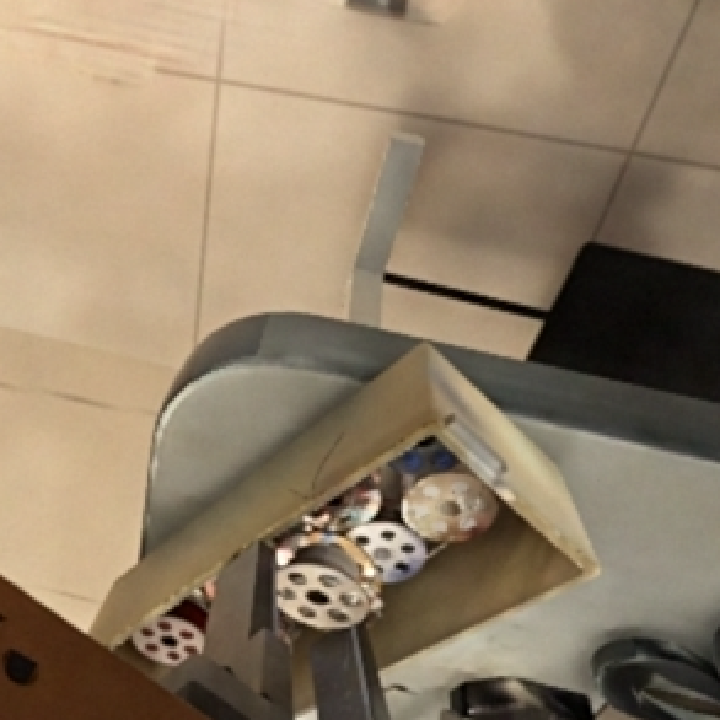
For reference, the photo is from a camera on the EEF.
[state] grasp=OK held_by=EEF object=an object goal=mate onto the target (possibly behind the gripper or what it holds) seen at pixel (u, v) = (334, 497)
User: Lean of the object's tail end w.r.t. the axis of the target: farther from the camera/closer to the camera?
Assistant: farther

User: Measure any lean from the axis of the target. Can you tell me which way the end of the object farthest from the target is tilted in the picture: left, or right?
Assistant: Left

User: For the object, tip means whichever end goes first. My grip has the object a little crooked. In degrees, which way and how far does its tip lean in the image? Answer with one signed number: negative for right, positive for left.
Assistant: -6°

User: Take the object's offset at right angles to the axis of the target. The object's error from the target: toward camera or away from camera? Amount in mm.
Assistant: Away from camera, 2.0 mm.

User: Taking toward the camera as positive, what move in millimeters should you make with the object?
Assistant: 2.0 mm

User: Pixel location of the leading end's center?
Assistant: (325, 562)

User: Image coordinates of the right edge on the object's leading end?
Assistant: (375, 573)

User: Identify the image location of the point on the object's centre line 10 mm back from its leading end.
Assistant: (317, 594)

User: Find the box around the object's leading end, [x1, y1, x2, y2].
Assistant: [277, 529, 375, 593]

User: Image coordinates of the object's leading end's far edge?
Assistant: (323, 591)

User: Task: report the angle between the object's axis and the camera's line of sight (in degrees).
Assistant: 53

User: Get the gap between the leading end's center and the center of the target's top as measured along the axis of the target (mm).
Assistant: 23.4

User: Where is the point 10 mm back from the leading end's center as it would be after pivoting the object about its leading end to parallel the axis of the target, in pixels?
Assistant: (322, 592)

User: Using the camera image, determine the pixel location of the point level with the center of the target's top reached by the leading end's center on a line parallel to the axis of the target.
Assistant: (332, 502)
